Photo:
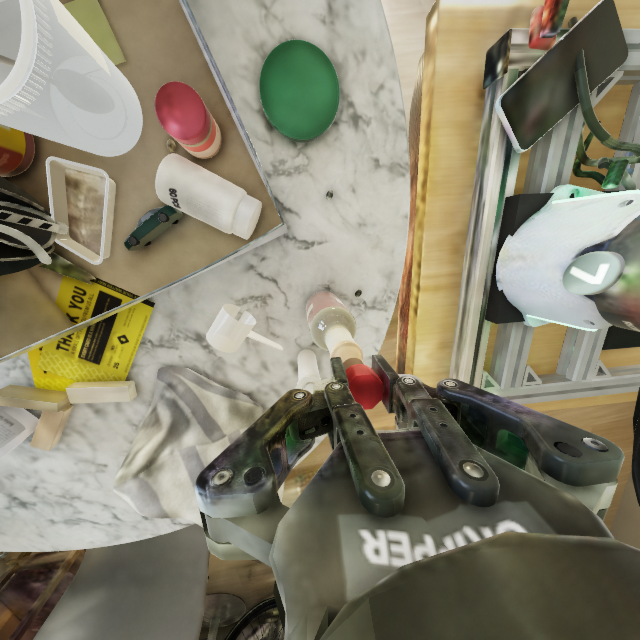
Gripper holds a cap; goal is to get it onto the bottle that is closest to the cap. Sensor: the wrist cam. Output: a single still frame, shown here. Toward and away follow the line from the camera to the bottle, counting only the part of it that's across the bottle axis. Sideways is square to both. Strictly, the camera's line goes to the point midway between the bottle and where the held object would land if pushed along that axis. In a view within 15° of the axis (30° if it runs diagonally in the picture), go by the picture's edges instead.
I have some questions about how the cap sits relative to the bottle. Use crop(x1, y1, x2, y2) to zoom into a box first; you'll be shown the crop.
crop(300, 330, 400, 430)
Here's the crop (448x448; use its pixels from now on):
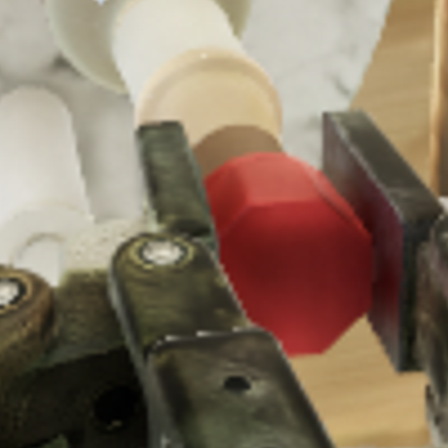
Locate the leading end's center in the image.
[263, 228]
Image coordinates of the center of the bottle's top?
[235, 173]
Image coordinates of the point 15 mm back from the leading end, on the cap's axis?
[288, 281]
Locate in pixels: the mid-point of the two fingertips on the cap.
[247, 172]
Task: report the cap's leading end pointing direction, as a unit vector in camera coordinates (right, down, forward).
[-0.06, -0.22, 0.97]
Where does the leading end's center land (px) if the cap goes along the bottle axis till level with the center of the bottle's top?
[232, 165]
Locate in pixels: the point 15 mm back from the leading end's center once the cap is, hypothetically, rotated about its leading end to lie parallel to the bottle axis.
[293, 289]
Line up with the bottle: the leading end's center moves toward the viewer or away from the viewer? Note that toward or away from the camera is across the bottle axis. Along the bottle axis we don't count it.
Away
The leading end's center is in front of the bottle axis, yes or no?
Yes
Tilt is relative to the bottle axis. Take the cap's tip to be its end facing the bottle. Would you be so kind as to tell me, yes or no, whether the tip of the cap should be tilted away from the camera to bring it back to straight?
No
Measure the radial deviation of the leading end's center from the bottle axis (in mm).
1.6 mm
